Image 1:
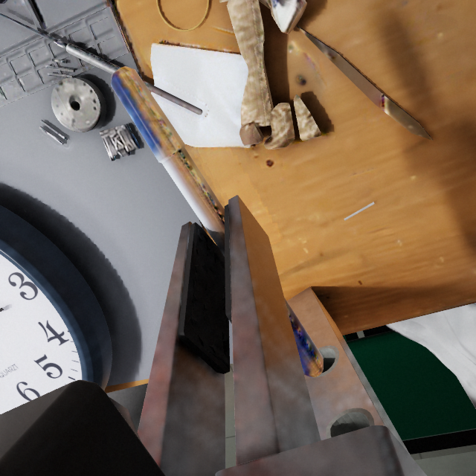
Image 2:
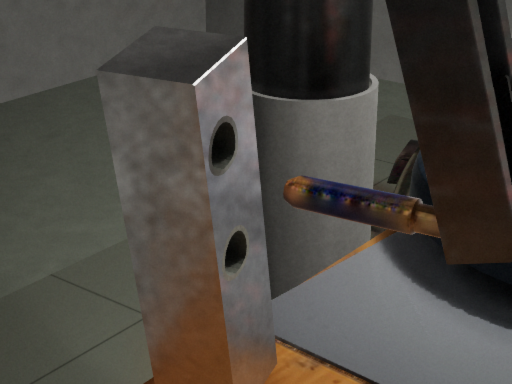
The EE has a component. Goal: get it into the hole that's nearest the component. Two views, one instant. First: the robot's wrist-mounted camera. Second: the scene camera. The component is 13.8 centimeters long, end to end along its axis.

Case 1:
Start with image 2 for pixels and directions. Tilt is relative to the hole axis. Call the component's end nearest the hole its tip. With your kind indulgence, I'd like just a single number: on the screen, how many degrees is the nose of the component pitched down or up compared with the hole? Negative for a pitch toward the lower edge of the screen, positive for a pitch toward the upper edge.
+2°
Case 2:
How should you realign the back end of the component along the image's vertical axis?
Tilt it up
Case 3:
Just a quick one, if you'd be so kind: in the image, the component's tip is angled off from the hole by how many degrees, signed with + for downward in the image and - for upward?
-2°
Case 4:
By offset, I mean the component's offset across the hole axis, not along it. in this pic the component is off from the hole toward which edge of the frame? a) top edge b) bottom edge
b
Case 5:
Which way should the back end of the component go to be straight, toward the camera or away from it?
Away from the camera, by 3°.
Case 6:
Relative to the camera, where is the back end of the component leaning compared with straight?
Toward the camera
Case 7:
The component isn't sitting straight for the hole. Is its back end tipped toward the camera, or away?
Toward
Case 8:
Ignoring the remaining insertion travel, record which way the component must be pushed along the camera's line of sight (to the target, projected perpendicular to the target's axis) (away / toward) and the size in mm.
Toward, 6 mm
